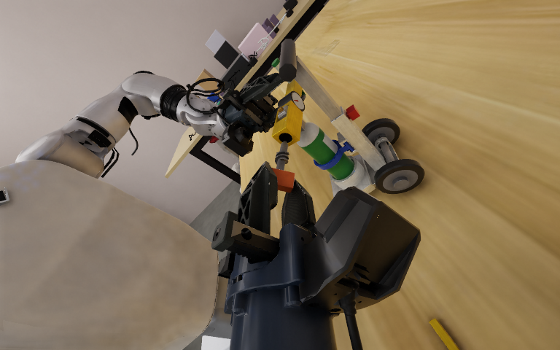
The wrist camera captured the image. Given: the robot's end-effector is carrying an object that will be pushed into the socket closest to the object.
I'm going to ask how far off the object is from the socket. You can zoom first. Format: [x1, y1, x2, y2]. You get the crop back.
[230, 70, 330, 170]
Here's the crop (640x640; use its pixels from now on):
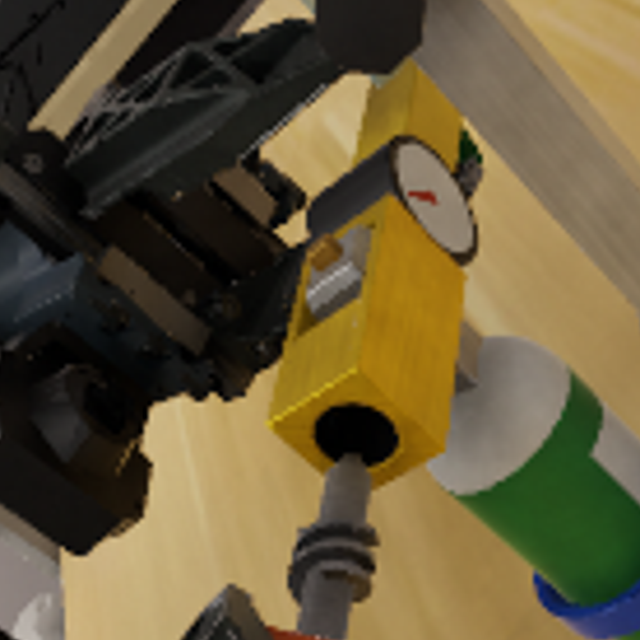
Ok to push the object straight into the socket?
Yes. It's lined up and straight, so guide it straight in.
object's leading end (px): (353, 458)
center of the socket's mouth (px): (354, 438)
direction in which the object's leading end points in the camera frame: [0.15, -0.81, 0.57]
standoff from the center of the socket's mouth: 2 mm
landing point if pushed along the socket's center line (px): (355, 447)
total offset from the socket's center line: 2 mm
